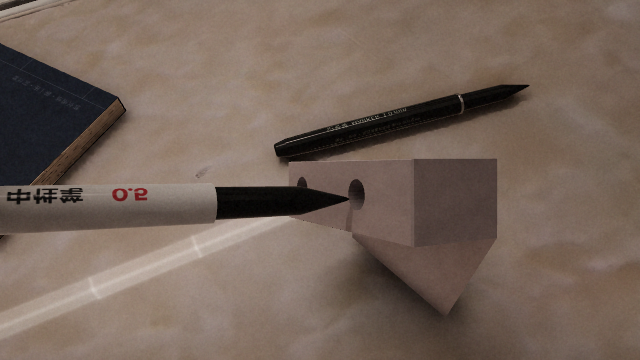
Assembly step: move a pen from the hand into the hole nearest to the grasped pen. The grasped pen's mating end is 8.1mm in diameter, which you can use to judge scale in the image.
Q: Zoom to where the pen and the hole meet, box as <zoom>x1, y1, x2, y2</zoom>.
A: <zoom>250, 130, 380, 260</zoom>
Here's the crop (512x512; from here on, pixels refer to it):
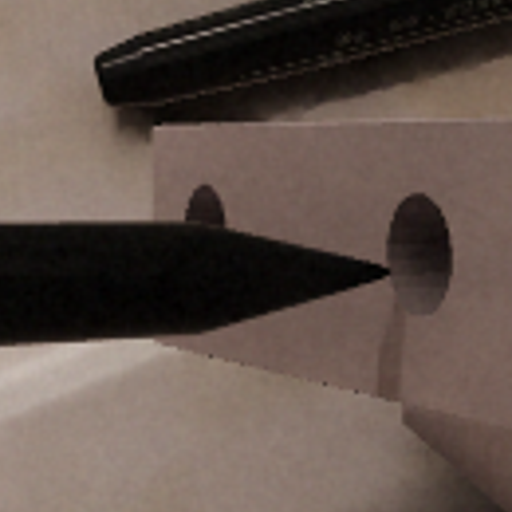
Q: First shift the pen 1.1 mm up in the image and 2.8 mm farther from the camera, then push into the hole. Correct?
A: Not yet. That move goes the wrong way. Shift the pen 1.1 mm up in the image and 2.8 mm closer to the camera. Then guide it straight in.
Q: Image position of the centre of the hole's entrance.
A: (418, 255)
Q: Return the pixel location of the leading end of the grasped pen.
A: (391, 271)
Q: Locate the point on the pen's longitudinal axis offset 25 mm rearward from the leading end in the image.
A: (72, 282)
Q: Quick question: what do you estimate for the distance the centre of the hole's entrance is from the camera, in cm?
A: 13.2 cm
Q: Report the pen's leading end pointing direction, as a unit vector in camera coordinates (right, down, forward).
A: [0.89, -0.01, 0.46]
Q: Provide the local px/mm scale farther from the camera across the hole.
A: 7.3
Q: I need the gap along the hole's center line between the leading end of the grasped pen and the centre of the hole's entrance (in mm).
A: 0.7 mm
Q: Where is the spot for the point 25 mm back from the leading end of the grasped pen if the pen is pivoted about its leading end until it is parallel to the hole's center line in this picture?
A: (72, 287)
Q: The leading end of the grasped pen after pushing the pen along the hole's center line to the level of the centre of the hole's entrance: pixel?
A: (399, 271)
